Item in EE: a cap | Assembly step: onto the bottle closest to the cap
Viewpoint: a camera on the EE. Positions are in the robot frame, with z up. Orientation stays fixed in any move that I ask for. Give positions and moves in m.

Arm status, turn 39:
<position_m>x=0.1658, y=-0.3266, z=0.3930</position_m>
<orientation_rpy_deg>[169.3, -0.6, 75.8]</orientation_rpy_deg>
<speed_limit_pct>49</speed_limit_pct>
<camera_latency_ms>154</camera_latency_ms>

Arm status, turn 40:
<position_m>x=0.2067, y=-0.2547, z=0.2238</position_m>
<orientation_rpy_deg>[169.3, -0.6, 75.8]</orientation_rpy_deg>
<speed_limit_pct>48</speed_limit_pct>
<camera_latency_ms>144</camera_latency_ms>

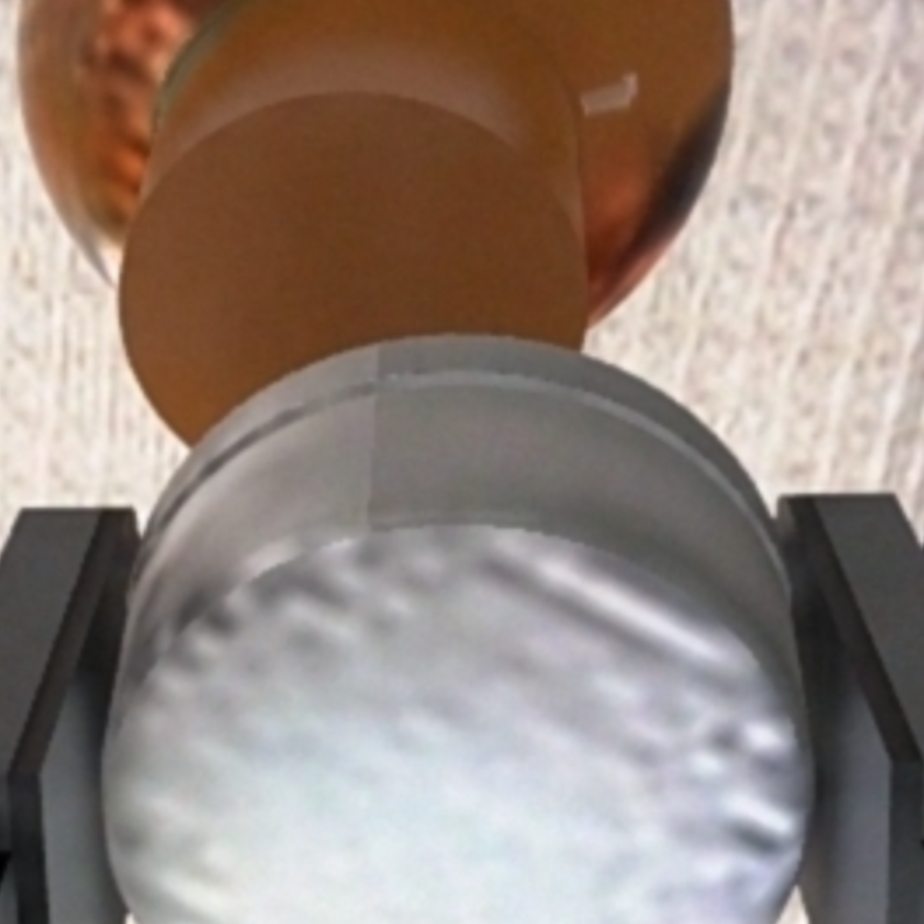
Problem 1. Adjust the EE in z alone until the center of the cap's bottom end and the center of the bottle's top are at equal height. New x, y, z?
x=0.2067, y=-0.2547, z=0.1931
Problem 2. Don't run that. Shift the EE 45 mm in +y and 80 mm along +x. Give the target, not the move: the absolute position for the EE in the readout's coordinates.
x=0.2867, y=-0.2097, z=0.2238
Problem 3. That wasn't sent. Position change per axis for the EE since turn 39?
x=0.0409, y=0.0719, z=-0.1692
